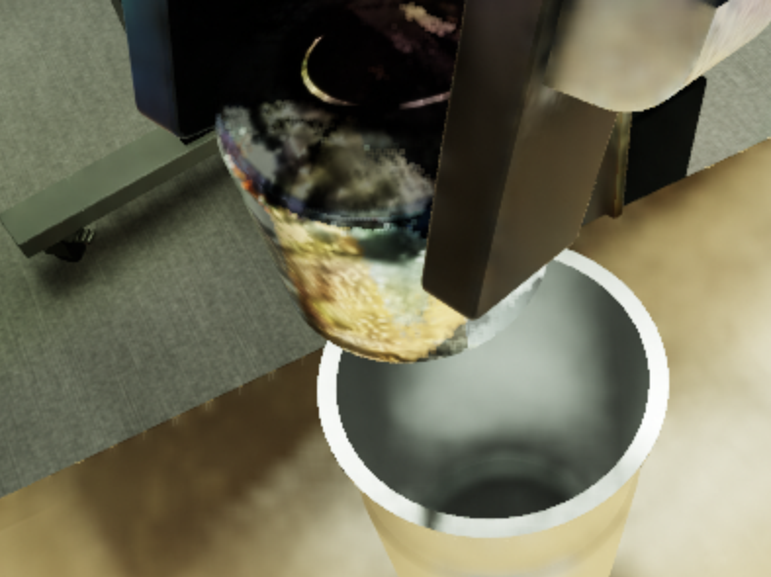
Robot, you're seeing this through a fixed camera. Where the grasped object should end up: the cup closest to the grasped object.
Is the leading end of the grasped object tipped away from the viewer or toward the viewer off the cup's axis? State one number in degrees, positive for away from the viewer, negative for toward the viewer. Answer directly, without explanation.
4

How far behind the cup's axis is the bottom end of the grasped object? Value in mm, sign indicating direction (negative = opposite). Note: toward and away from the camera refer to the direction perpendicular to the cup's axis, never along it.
5

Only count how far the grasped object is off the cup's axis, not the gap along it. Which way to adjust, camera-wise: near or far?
Near.
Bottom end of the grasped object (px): [414, 245]
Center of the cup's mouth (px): [491, 375]
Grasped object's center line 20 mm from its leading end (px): [392, 142]
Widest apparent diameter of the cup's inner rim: 313 px
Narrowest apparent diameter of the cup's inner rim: 266 px
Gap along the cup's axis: 28 mm
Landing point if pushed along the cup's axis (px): [434, 355]
